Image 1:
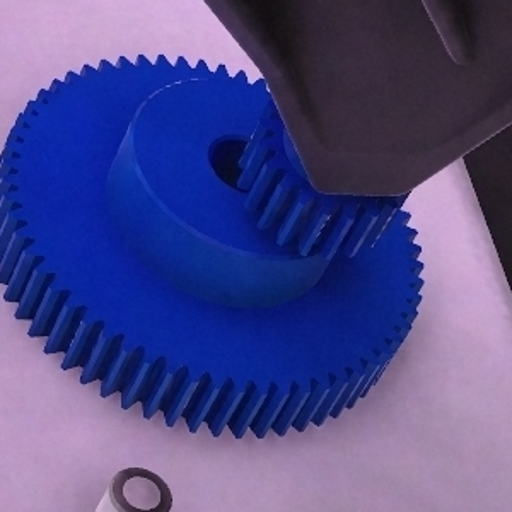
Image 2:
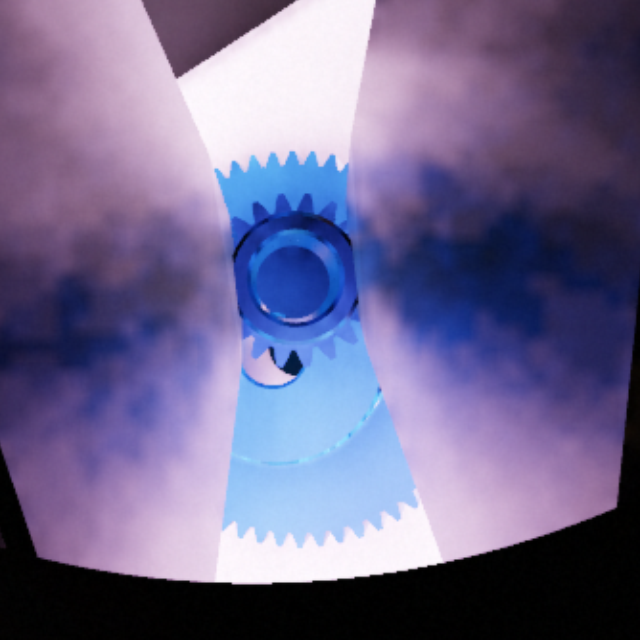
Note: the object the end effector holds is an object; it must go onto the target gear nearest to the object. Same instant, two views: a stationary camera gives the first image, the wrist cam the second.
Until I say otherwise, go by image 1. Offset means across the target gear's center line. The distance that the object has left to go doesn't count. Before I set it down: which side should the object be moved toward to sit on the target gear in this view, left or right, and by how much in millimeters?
Left, 10 millimeters

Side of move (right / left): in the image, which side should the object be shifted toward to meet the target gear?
Left

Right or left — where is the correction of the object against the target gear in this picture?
Left

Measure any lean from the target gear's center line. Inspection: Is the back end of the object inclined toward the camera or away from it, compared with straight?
The back end is inclined 11.8° toward the camera.

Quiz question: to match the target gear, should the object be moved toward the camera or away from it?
Away from it
